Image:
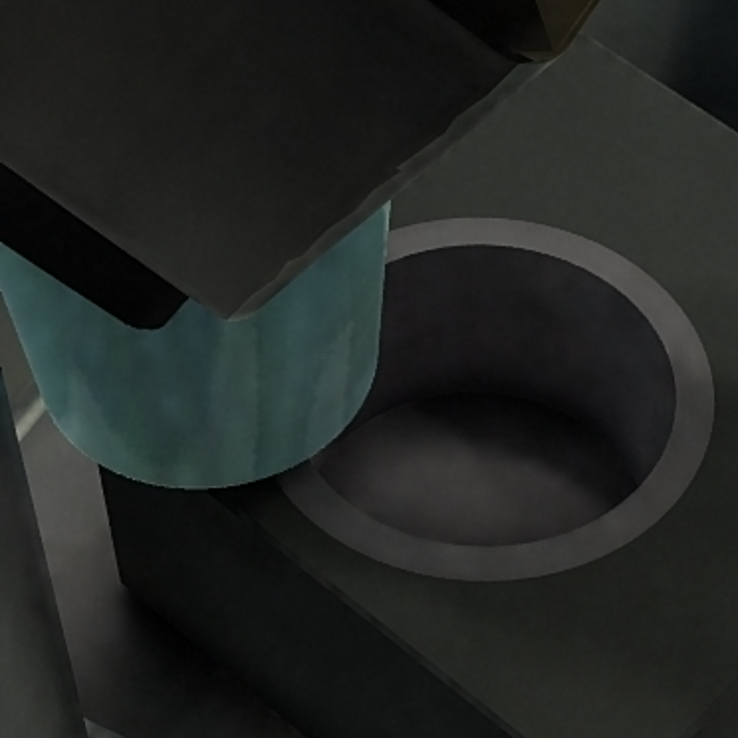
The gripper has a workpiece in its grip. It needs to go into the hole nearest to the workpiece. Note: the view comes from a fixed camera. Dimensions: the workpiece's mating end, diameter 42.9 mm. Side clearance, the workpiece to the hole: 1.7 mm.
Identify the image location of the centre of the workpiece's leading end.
(210, 358)

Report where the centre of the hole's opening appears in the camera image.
(484, 387)

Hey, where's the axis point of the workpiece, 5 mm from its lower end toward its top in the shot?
(206, 330)

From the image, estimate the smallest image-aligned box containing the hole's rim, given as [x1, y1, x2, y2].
[289, 244, 675, 546]

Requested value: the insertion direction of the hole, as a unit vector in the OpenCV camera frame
[-0.10, 0.58, 0.81]

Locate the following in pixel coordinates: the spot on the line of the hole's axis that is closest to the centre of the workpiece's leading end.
(486, 357)

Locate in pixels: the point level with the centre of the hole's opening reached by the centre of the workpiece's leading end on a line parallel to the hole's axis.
(213, 389)

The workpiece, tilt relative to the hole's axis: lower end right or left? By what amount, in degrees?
1 deg right

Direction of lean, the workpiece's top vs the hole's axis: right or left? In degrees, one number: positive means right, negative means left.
-1
